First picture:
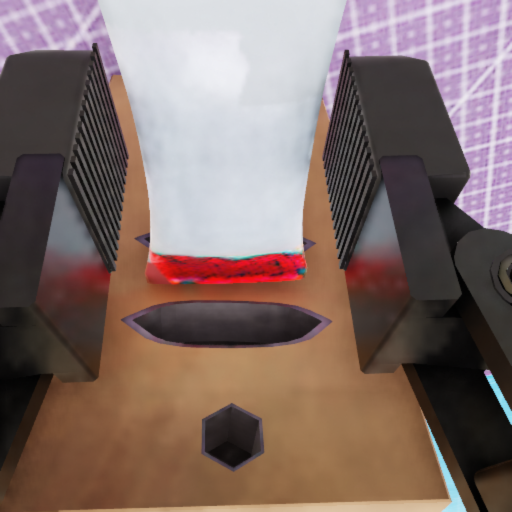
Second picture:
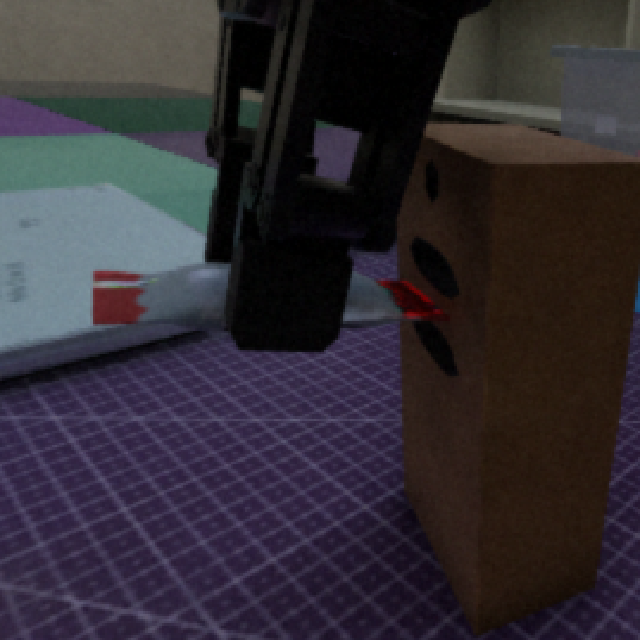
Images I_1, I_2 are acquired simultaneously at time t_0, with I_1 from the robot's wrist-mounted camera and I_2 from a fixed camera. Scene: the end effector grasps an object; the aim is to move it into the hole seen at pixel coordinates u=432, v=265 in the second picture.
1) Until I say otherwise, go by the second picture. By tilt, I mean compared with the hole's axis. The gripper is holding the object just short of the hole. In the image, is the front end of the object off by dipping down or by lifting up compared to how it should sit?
down
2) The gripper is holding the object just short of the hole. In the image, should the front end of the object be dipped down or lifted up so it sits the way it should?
up
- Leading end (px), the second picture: (427, 299)
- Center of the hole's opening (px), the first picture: (229, 323)
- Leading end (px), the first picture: (226, 281)
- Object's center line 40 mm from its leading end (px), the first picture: (222, 83)
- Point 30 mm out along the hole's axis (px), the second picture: (292, 278)
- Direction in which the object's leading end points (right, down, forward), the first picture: [-0.04, 0.58, 0.81]
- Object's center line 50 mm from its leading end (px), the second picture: (177, 297)
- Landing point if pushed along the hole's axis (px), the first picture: (226, 286)
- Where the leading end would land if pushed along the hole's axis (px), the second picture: (432, 298)
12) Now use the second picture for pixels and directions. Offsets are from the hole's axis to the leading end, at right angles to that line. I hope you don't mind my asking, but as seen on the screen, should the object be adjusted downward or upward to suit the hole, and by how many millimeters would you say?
Upward, 7.8 mm
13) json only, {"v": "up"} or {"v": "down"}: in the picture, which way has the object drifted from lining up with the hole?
{"v": "down"}
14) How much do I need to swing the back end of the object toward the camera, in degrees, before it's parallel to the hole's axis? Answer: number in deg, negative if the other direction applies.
-7
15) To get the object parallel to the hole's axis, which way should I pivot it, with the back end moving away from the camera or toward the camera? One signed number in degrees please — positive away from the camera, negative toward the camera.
+7
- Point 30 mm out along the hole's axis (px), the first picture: (245, 175)
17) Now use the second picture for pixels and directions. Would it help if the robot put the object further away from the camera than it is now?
No
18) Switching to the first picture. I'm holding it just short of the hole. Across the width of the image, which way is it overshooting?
To the left.
